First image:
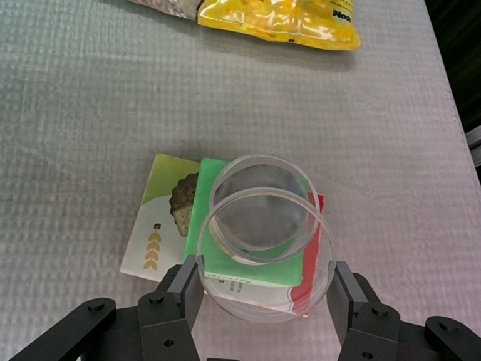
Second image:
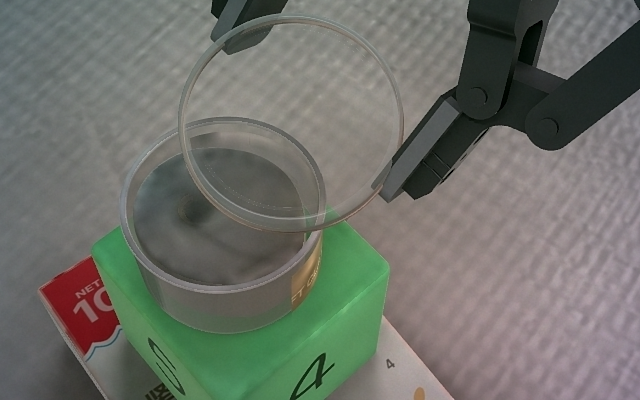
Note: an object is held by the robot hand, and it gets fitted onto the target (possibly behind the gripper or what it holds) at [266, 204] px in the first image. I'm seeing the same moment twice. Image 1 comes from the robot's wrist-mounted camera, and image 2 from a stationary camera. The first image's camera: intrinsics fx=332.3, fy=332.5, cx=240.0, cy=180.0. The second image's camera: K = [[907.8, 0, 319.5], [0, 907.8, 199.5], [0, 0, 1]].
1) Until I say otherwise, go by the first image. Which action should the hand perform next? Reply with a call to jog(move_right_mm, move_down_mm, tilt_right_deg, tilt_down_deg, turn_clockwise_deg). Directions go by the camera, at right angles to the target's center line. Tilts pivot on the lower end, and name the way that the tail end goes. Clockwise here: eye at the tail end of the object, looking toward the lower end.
jog(4.3, -25.1, 10, 17, 0)
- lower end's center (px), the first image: [264, 251]
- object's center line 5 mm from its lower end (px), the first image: [265, 246]
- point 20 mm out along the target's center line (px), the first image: [275, 194]
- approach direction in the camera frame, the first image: [-0.15, 0.31, 0.94]
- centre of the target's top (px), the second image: [222, 198]
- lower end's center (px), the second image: [291, 124]
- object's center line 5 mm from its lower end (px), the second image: [290, 118]
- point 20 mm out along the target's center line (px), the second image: [217, 158]
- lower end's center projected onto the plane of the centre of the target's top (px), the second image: [291, 150]
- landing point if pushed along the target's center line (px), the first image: [259, 253]
